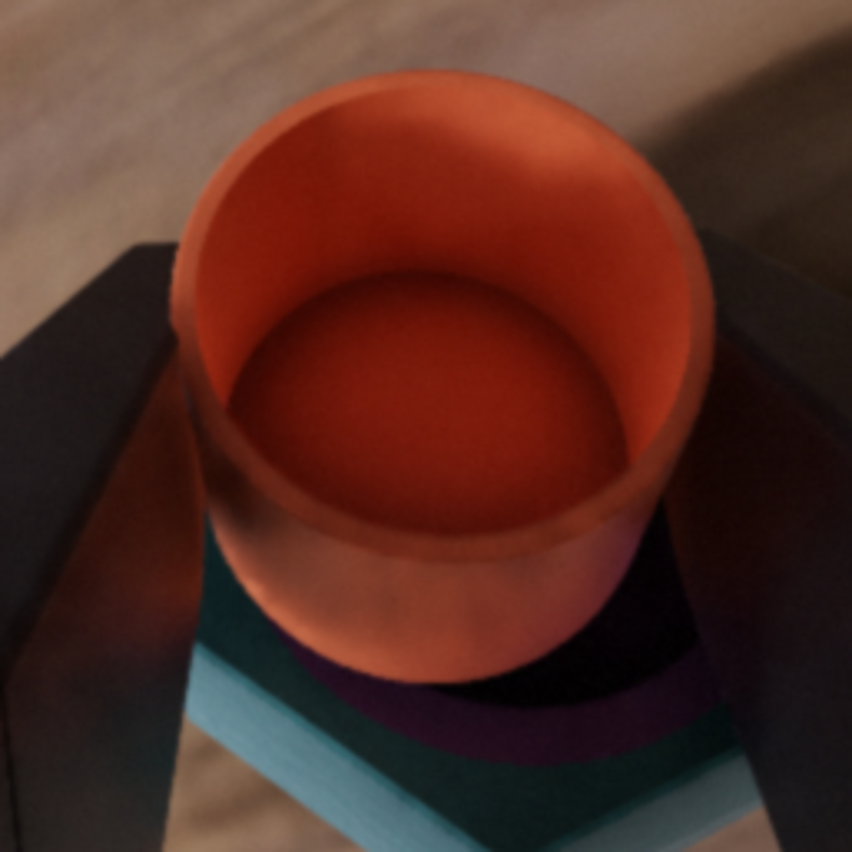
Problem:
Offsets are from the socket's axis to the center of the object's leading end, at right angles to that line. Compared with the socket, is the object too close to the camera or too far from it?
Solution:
Too close

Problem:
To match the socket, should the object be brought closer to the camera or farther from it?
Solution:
Farther

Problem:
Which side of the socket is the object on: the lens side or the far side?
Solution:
the lens side

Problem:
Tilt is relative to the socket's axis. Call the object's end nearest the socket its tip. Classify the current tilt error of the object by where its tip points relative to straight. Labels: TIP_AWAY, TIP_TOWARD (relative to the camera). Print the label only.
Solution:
TIP_AWAY

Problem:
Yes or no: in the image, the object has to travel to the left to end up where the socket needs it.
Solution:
No

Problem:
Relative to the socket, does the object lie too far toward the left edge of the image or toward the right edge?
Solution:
It lies too far toward the left edge.

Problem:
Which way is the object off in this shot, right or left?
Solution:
It's off to the left.
